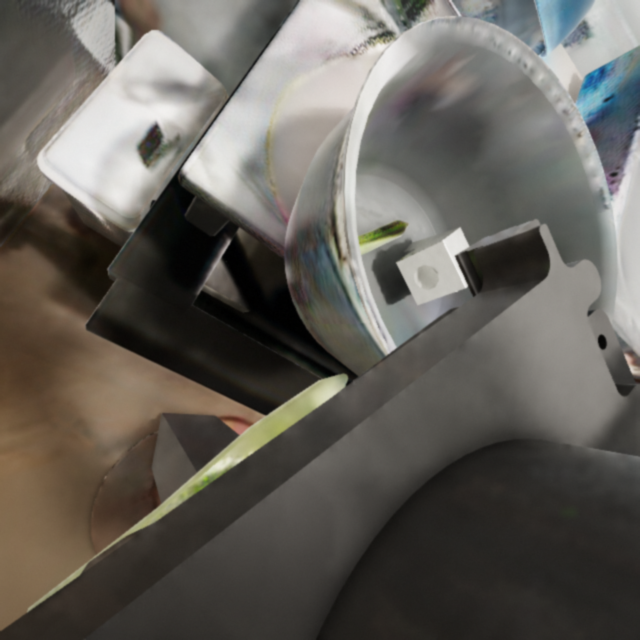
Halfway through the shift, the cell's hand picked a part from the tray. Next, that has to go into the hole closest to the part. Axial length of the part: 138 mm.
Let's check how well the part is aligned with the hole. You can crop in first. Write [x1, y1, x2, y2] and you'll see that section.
[220, 220, 480, 480]
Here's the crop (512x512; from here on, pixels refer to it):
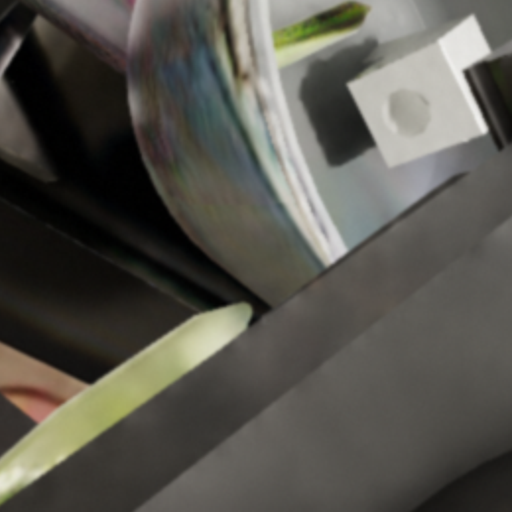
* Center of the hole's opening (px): x=406, y=113
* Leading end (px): x=246, y=308
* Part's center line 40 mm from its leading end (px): x=140, y=402
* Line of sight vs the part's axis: 49°
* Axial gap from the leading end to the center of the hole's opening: 117.8 mm
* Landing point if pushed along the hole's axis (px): x=410, y=147
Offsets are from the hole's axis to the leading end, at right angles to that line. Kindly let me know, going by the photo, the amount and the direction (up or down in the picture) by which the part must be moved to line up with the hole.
Up, 12.6 mm
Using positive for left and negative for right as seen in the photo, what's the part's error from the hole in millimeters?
-3.4 mm
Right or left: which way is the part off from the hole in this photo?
It's off to the right.
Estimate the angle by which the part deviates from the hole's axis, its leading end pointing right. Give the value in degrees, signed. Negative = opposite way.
4
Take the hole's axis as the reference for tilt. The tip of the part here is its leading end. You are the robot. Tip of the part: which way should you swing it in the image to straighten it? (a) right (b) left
b
